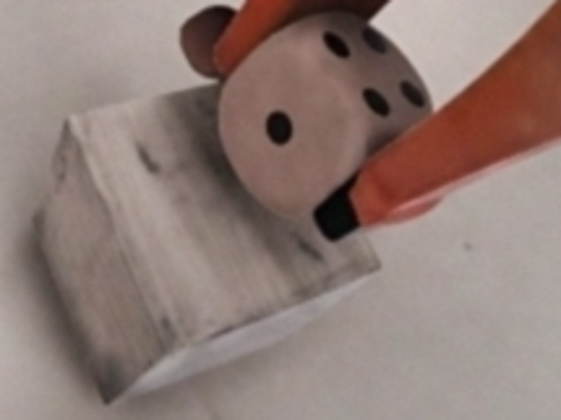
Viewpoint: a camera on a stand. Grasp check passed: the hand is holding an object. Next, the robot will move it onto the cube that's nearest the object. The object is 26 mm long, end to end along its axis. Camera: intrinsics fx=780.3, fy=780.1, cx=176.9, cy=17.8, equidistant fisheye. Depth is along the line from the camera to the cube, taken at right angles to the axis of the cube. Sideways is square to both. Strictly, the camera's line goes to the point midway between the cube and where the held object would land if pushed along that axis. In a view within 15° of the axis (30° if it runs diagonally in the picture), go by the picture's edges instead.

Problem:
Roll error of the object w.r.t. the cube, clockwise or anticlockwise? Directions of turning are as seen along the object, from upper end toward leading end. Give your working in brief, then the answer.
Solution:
Across its leading end, its midline runs from (246,102) to (320,219)
Matched to the cube, that would run from (250,102) to (316,221)
So it's rolled about 5° anticlockwise
So: Anticlockwise
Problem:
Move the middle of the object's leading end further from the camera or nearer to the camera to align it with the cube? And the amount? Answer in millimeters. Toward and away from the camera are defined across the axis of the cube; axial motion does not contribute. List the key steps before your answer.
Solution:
Leading end at (282,160), cube at (229,194)
Gap along the axis ≈ 9.3 mm
Pushed straight on, it lands at (263,183)
Its miss has a component of 30.0 px further from the camera
Scale that way ≈ 4.37 px/mm
Offset = 30.0 / 4.37 = 6.9 mm
So: 6.9 mm nearer
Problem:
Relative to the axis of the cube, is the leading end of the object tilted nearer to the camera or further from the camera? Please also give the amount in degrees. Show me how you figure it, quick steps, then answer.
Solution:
If it were straight, the object would be seen about 38° from end-on
It's seen about 53° from end-on
Its upper end leans 53 - 38 = 15° further from the camera, so its leading end points nearer to the camera
So: 15 degrees nearer
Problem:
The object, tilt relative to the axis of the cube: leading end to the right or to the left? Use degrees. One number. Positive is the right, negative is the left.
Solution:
-6
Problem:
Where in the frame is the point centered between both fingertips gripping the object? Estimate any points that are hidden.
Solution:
(296,143)
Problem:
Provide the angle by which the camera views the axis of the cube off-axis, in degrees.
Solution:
34
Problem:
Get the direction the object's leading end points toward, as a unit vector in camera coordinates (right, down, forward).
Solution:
[-0.51, 0.66, 0.56]
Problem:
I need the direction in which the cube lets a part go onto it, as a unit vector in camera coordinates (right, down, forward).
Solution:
[-0.29, 0.61, 0.74]
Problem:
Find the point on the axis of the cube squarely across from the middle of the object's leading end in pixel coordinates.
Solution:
(247,171)
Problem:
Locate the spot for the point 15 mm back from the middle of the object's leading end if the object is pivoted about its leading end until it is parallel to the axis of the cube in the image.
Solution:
(317,117)
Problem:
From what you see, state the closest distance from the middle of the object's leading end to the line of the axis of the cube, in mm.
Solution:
7.8
